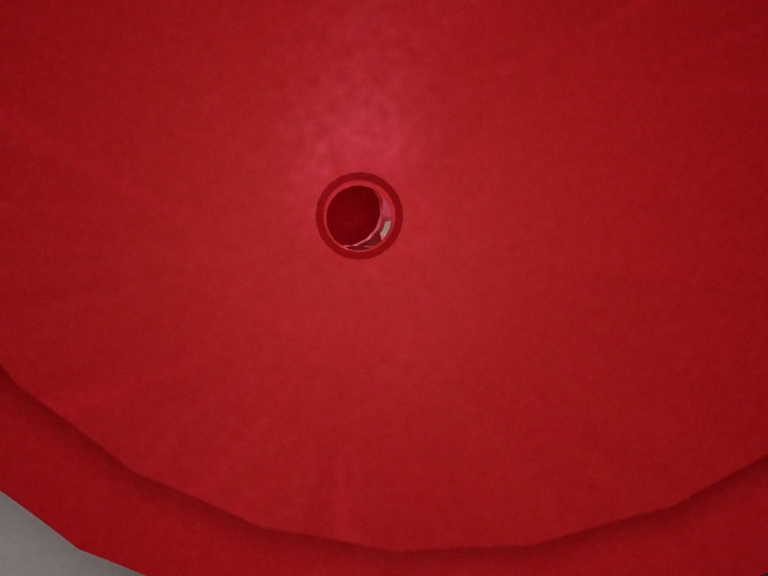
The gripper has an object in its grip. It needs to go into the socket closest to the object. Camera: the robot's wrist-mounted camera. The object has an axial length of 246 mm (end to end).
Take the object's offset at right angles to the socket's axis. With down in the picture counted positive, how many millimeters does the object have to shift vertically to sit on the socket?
-2.6 mm
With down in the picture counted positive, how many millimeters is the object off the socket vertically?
2.6 mm
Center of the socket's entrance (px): [345, 208]
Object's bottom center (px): [358, 217]
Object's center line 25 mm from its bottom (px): [359, 216]
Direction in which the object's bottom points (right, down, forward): [-0.04, -0.07, 1.00]
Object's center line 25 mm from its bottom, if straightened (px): [361, 216]
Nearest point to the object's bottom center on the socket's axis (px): [346, 208]
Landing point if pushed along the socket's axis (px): [358, 218]
